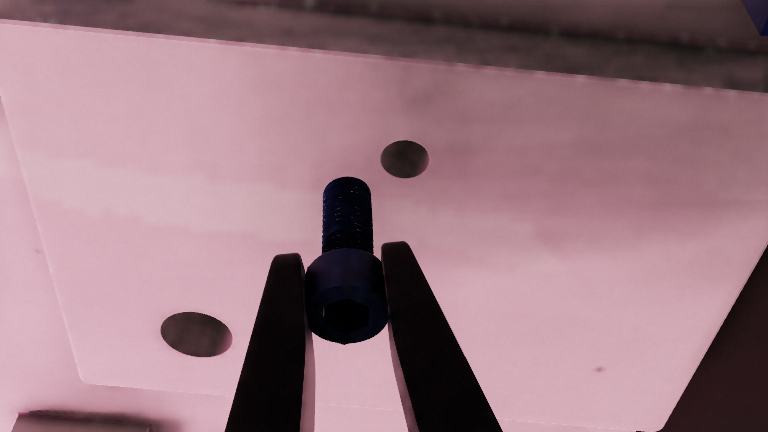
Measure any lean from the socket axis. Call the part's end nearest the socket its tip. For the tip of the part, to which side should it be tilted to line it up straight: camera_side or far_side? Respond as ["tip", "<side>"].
["tip", "camera_side"]
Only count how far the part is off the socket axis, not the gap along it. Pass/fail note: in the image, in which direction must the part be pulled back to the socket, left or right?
Right
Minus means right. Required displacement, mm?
-10 mm
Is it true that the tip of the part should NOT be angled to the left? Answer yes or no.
yes
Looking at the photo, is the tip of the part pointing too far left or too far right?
It's pointing too far left.
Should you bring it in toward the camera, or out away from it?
Out away from it
